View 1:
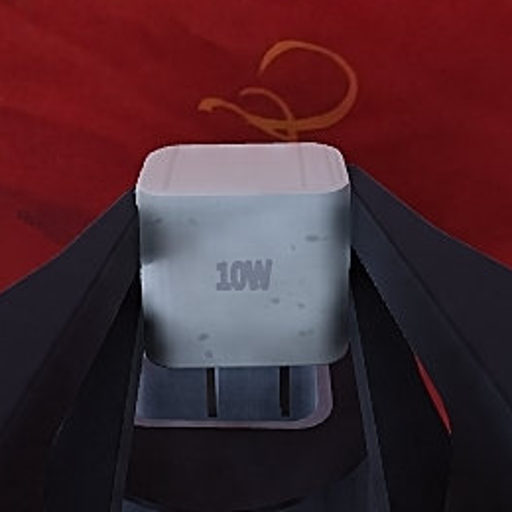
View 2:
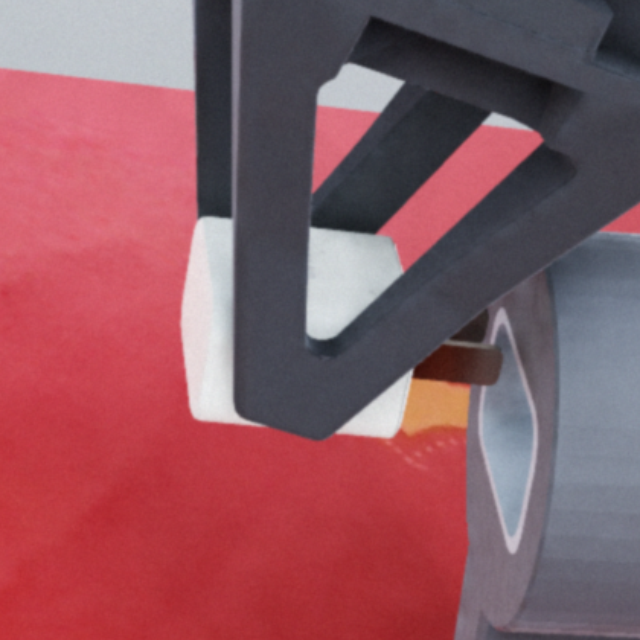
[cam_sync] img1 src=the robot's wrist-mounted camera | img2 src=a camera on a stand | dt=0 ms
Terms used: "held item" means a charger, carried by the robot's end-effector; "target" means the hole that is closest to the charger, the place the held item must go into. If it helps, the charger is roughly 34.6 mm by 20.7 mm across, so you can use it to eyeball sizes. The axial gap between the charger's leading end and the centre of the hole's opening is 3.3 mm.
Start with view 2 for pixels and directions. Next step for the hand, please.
Swing the charger's rear end 2° toward the bottom of the picture and 2° further from the camera, pivoting on its leading end. Move the charger 1.2 cm toward the bottom of the picture and 0.2 cm further from the camera. Then slide it straight in.

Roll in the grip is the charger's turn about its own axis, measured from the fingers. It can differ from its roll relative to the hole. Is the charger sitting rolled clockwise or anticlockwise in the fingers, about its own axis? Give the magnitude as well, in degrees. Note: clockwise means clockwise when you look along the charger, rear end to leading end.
clockwise, 1°

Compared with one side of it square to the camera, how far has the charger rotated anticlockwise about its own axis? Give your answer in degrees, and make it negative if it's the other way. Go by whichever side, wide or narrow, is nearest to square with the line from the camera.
-28
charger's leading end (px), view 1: (249, 407)
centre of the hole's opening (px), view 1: (226, 381)
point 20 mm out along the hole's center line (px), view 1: (225, 285)
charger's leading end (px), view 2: (493, 345)
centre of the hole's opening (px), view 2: (506, 428)
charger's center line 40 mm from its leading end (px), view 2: (235, 319)
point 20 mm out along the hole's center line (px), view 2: (378, 420)
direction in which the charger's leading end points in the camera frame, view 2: [0.98, 0.10, 0.17]
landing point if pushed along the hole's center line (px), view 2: (513, 346)
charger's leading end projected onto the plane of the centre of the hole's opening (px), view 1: (249, 424)

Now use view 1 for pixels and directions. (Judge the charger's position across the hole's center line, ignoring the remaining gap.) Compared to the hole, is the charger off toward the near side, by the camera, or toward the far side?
Toward the near side, 12 mm.

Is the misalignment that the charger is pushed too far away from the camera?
No
